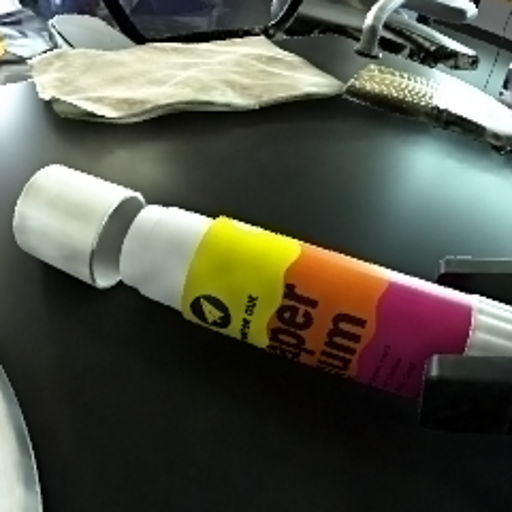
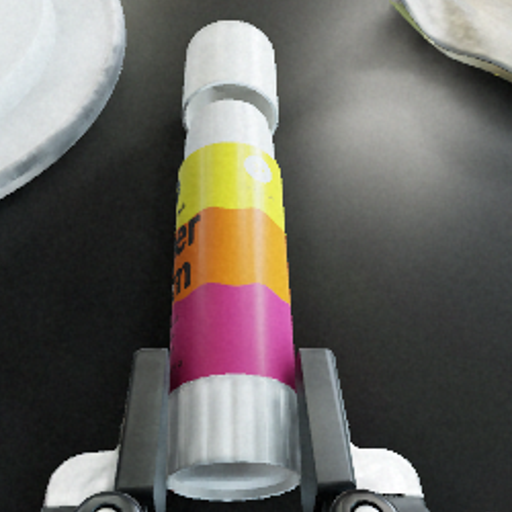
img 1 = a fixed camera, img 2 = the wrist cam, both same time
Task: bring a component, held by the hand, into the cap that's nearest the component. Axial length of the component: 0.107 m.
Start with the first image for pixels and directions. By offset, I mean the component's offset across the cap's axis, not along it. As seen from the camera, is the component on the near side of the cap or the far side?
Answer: near
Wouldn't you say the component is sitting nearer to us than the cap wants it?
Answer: Yes
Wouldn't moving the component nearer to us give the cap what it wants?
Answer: No
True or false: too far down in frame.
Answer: False
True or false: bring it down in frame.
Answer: True
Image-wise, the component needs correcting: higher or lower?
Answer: Lower
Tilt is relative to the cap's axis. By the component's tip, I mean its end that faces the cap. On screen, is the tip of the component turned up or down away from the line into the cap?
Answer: down
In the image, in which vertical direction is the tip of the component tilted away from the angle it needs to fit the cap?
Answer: Down
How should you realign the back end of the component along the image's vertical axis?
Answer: Tilt it down
